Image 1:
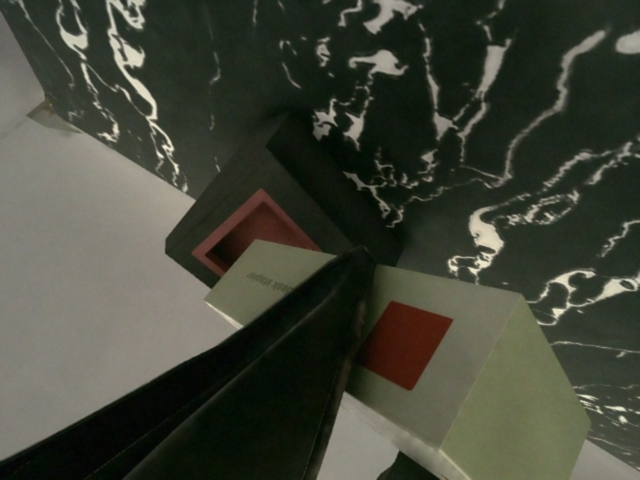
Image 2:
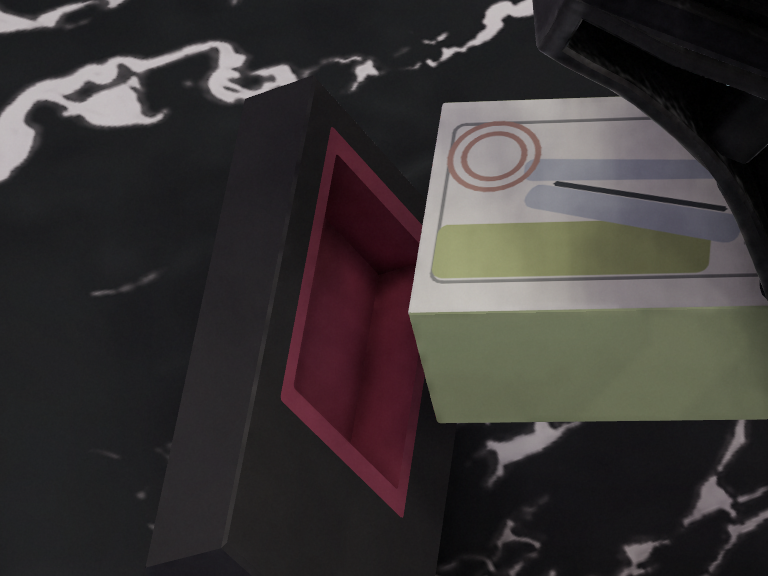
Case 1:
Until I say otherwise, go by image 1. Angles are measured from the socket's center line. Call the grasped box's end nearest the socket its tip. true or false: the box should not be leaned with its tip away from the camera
true

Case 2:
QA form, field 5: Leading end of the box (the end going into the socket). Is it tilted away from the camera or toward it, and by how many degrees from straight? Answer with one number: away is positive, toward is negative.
9°

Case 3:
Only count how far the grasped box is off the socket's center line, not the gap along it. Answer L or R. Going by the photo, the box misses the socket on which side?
L

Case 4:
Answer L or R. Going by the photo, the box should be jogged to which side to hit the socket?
R

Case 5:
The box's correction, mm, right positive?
9.4 mm

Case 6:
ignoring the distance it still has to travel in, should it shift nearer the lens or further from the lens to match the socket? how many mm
nearer the lens, 4.1 mm

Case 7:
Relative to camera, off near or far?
Far

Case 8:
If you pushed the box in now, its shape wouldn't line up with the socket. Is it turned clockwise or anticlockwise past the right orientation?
It's turned clockwise past it.

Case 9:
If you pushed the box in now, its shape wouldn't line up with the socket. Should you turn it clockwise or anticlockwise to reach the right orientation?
Turn it anticlockwise.

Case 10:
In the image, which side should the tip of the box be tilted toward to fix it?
Right

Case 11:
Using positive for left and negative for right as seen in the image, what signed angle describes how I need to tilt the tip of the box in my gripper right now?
-21°

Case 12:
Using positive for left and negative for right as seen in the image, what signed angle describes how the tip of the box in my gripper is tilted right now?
21°
